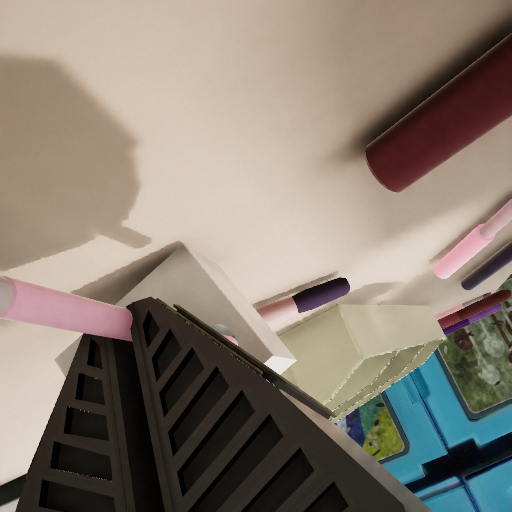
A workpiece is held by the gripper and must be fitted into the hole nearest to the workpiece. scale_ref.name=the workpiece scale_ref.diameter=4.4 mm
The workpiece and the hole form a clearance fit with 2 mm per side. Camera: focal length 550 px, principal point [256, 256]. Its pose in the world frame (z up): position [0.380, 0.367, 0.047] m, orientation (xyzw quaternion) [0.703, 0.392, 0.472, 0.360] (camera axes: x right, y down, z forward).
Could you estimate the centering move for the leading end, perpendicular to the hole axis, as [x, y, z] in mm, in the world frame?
[0.0, -3.8, -3.0]
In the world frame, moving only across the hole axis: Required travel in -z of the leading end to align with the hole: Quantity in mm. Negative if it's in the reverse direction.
3.0
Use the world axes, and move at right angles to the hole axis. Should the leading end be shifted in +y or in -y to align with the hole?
-y
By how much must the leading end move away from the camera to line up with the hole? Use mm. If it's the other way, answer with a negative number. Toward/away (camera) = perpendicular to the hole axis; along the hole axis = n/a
4.8
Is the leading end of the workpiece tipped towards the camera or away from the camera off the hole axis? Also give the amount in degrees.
Towards, 5.9°
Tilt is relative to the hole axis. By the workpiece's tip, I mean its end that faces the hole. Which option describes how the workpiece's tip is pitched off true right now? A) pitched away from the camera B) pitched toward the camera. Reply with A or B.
B
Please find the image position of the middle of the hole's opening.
[217, 343]
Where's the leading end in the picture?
[229, 347]
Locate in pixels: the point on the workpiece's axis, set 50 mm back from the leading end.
[74, 313]
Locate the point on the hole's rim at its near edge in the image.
[235, 346]
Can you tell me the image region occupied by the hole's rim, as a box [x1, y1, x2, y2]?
[199, 324, 235, 362]
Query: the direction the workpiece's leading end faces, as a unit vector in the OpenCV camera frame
[0.34, 0.24, 0.91]
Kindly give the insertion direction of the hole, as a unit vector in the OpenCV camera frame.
[0.25, 0.21, 0.95]
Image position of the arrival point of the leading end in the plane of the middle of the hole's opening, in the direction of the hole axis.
[237, 348]
